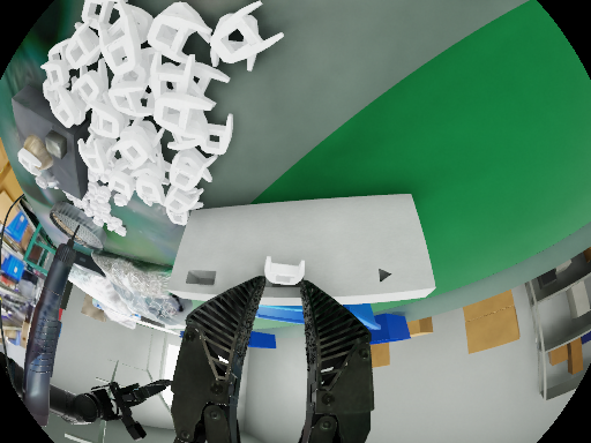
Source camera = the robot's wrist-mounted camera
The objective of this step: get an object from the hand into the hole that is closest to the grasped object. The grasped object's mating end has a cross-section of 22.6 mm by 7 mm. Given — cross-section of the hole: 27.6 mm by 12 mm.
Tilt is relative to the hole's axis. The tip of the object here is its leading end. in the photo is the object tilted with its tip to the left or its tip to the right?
left
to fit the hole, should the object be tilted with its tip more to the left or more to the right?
right
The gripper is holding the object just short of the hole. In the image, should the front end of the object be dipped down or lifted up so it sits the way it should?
down
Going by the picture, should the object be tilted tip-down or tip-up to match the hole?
tip-down
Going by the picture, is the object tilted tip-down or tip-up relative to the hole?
tip-up
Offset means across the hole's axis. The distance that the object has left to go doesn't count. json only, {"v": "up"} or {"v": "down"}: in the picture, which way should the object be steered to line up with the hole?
{"v": "up"}
